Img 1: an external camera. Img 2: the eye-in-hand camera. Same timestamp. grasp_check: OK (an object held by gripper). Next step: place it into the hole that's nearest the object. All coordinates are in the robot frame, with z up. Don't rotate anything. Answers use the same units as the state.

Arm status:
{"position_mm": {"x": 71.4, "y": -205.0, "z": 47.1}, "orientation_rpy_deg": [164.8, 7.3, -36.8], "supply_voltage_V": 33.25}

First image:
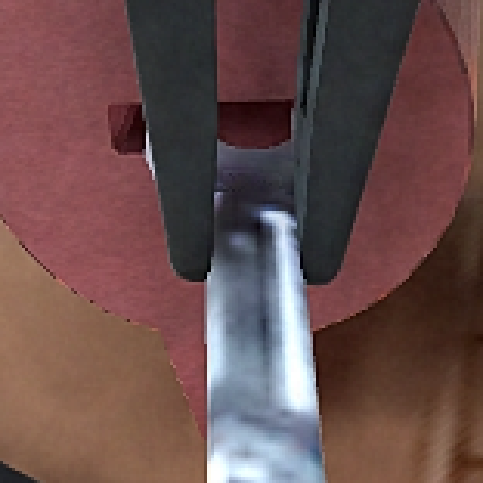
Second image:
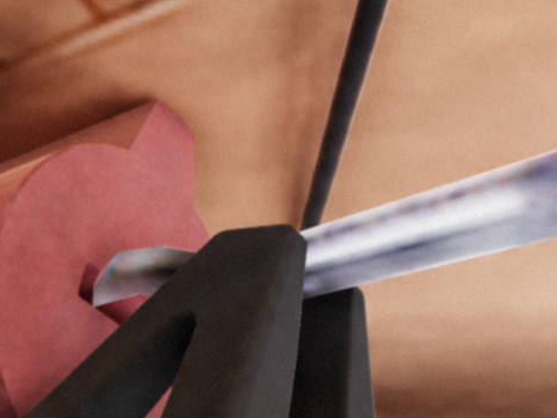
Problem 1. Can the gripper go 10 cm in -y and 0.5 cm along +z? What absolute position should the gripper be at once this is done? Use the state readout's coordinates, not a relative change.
{"x": 71.4, "y": -305.0, "z": 52.1}
